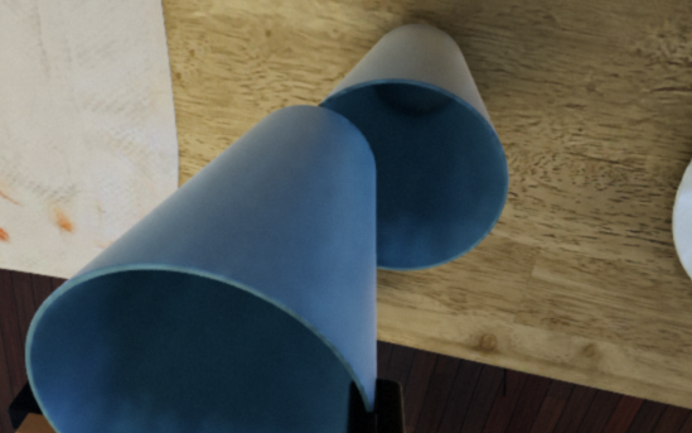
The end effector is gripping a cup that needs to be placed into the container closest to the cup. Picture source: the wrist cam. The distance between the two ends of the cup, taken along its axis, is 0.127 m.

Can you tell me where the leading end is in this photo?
(310, 164)

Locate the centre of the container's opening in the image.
(395, 183)

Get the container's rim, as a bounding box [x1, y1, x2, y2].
[292, 83, 504, 268]

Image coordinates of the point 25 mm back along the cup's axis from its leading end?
(295, 195)

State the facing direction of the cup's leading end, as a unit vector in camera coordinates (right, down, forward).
[0.18, -0.50, 0.84]

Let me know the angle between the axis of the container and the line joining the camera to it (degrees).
30

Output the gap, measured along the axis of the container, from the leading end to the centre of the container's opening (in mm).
1

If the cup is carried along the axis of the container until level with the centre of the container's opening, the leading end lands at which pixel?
(311, 162)

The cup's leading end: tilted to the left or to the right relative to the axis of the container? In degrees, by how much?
1 degree right

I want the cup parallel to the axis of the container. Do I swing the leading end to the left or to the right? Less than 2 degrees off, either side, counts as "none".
none

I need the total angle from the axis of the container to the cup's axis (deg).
1
